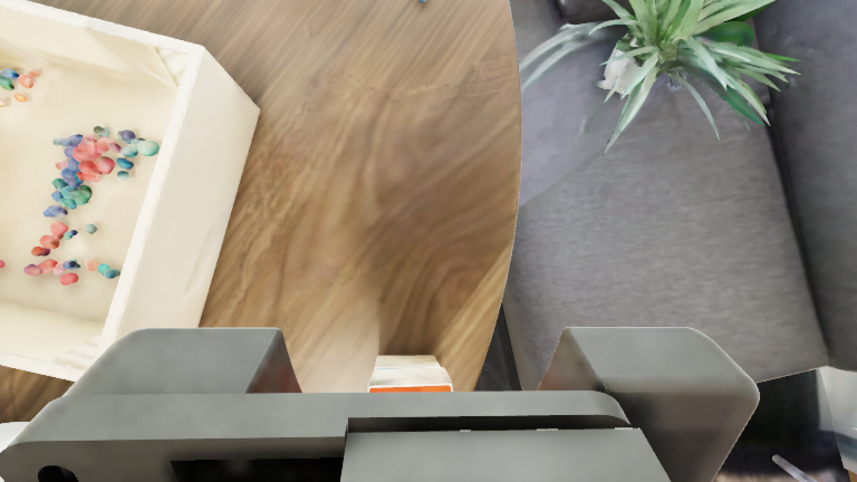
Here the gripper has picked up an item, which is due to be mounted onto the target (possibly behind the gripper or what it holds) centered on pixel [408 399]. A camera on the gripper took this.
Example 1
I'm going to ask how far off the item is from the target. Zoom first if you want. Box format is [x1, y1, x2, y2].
[320, 342, 460, 482]
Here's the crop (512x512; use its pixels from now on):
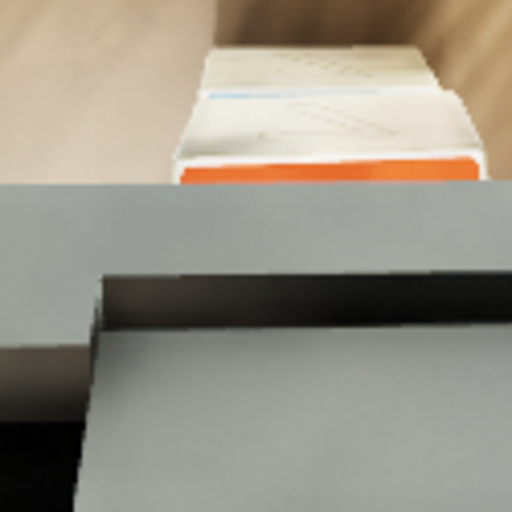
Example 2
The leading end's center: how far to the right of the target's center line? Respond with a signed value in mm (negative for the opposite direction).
0.6
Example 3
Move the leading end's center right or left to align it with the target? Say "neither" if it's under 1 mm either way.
neither
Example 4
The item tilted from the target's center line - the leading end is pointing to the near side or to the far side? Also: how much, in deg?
0 deg
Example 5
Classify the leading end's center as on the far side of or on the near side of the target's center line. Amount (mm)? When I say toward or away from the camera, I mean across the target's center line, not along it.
2.0 mm to the near side
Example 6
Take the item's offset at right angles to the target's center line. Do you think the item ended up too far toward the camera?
Yes
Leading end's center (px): (330, 230)
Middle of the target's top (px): (324, 208)
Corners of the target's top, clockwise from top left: (205, 94), (441, 88), (444, 322), (205, 330)
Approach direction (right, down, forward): [-0.06, 0.07, 1.00]
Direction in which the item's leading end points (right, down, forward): [-0.05, 0.08, 1.00]
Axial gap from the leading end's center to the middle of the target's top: 14.3 mm
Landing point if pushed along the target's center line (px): (328, 191)
